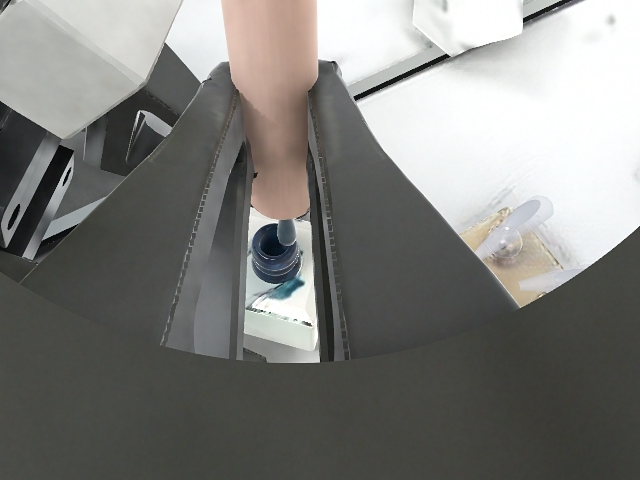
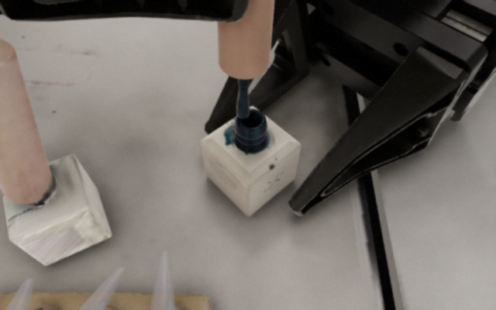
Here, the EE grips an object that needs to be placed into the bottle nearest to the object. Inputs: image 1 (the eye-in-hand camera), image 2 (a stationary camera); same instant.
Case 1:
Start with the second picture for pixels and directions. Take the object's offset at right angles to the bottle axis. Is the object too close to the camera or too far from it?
Too close
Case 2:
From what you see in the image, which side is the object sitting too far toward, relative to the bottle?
The left
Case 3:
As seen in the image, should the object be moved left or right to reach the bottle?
Right
